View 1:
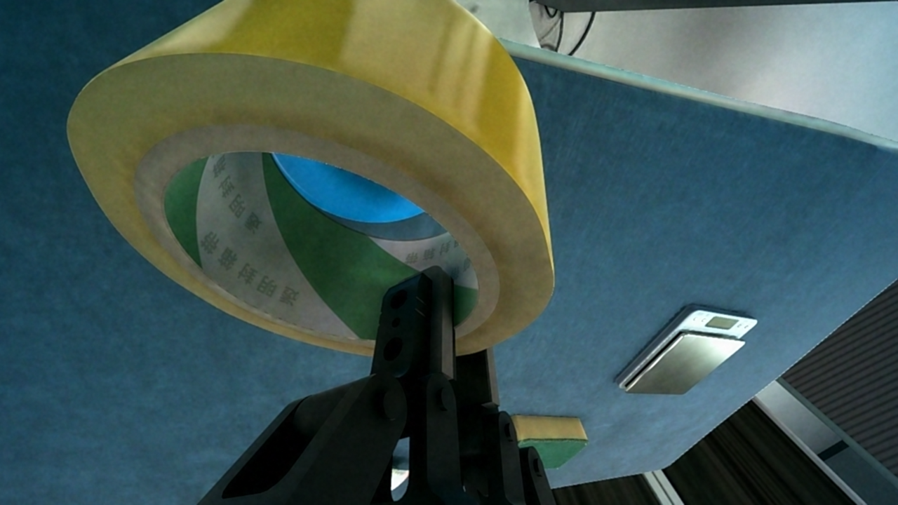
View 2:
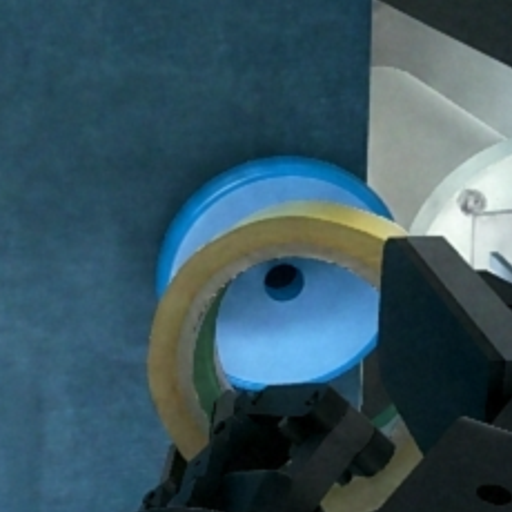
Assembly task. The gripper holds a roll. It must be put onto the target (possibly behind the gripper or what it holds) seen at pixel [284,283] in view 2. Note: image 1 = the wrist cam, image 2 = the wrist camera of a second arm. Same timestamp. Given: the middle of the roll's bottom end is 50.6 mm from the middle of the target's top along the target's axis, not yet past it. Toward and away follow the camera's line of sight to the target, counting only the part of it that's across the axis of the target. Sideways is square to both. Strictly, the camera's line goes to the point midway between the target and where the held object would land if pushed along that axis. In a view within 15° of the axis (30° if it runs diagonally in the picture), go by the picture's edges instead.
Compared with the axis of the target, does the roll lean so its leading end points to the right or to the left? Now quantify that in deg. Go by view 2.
Right, 11°
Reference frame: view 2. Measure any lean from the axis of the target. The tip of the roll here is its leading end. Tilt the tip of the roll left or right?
Left
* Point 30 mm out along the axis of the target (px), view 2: [300, 313]
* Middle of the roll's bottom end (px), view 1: [378, 166]
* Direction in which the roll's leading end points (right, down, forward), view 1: [0.12, -0.78, 0.61]
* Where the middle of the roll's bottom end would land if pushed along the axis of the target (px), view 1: [375, 127]
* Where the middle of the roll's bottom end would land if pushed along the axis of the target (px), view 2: [283, 283]
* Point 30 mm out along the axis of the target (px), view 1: [376, 146]
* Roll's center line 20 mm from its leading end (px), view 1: [361, 208]
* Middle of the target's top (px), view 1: [375, 126]
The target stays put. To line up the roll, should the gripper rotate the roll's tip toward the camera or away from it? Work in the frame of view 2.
Rotate the tip 22° toward the camera.
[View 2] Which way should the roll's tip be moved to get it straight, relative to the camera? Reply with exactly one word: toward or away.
toward
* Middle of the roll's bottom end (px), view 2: [312, 337]
